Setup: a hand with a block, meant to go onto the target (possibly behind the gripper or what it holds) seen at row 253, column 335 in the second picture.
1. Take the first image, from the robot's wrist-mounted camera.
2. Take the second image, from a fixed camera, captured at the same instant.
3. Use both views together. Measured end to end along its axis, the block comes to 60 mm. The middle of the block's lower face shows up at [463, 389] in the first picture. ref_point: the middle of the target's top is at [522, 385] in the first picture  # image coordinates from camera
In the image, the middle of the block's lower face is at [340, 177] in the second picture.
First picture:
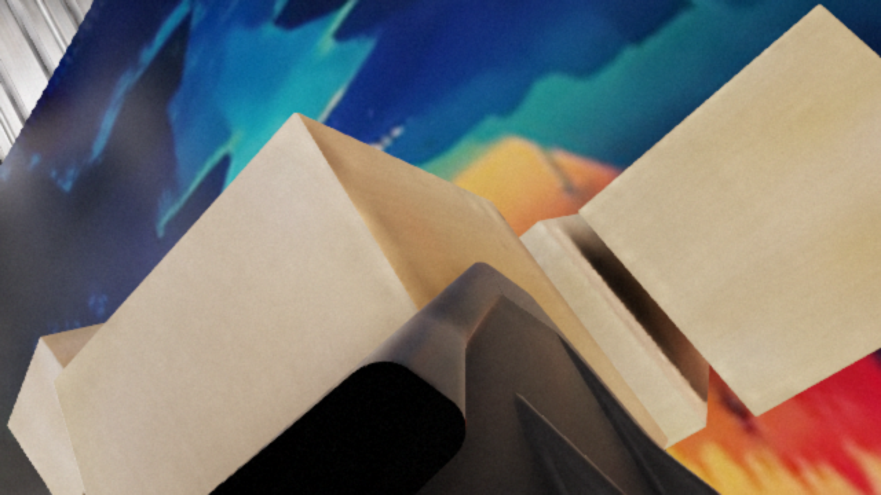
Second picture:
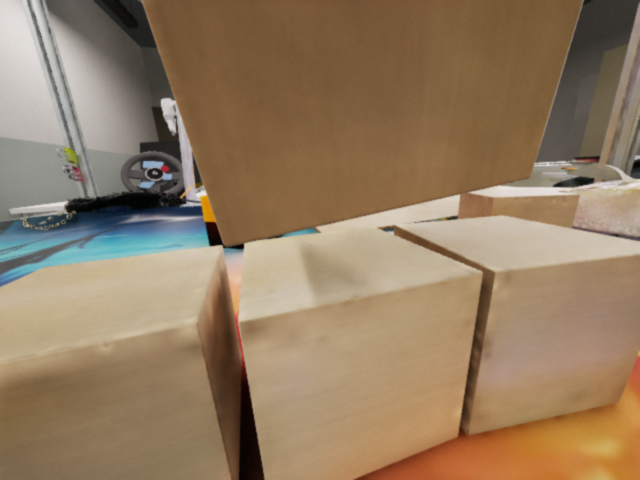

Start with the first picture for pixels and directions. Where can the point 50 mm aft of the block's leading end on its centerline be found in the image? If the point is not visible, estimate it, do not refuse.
[295, 437]
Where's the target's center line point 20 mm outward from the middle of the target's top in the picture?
[492, 415]
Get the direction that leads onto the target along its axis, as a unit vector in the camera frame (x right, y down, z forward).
[0.45, -0.10, 0.89]
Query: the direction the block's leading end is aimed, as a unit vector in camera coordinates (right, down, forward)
[0.47, 0.10, 0.87]
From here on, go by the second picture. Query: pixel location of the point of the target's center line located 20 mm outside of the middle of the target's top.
[332, 192]
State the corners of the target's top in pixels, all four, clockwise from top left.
[243, 241], [373, 225], [486, 271], [236, 322]
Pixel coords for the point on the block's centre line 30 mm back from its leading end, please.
[330, 37]
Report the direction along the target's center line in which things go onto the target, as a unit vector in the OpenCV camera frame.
[0.05, 0.96, 0.28]
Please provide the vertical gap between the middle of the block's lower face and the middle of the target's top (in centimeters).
2.44 cm
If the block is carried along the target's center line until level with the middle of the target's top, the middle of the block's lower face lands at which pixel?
[342, 261]
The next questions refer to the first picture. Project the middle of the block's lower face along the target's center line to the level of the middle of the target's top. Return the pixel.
[503, 357]
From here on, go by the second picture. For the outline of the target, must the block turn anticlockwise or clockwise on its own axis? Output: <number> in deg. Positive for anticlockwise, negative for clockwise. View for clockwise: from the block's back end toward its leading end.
-1
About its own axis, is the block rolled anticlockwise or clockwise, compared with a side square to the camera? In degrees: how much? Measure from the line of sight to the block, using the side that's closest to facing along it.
Anticlockwise, 21 deg
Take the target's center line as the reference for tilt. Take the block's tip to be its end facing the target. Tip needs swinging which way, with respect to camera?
Toward the camera.
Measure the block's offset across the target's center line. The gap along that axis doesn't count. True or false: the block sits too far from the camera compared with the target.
False
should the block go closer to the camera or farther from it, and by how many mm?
farther from the camera, 7.8 mm
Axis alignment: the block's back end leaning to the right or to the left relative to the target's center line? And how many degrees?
Left, 3 deg
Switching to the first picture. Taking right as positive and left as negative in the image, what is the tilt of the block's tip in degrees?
2°
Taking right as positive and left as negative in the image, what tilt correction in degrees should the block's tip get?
-2°
